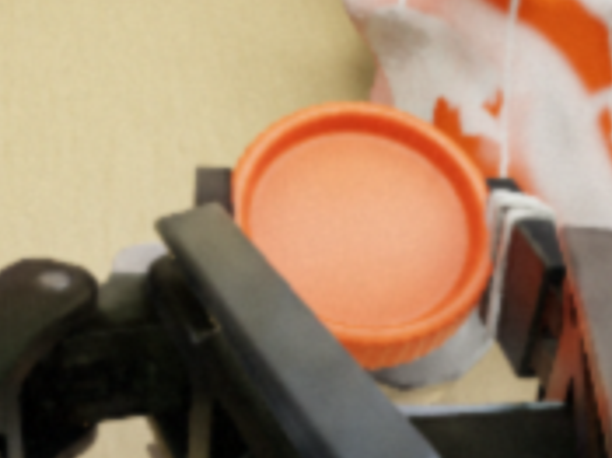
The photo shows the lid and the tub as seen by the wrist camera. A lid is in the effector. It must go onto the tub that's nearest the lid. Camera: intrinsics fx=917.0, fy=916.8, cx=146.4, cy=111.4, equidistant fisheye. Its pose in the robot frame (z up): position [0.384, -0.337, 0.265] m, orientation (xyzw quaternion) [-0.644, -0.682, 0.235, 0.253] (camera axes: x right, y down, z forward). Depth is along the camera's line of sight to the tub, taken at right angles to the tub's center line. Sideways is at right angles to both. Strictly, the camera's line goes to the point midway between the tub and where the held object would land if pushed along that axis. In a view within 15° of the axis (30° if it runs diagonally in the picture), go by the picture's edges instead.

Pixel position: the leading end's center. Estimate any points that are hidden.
(355, 239)
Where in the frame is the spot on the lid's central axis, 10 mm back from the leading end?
(365, 213)
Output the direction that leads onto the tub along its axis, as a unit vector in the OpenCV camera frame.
[-0.04, 0.65, 0.76]
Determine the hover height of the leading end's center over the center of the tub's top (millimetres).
17
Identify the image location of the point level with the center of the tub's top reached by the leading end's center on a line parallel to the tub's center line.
(335, 285)
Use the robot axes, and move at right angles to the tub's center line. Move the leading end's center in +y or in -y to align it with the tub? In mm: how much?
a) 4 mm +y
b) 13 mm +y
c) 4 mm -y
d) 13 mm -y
b
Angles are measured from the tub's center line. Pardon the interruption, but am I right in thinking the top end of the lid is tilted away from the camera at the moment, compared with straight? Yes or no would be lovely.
No
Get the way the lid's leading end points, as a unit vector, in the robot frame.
[-0.08, 0.05, -1.00]
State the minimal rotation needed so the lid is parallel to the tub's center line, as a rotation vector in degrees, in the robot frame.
[-3, -4, 0]
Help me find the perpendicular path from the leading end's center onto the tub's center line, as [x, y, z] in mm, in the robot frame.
[0.3, 13.3, 0.0]
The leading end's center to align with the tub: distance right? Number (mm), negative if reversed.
12
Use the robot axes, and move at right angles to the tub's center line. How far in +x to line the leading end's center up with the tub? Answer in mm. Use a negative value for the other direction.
0
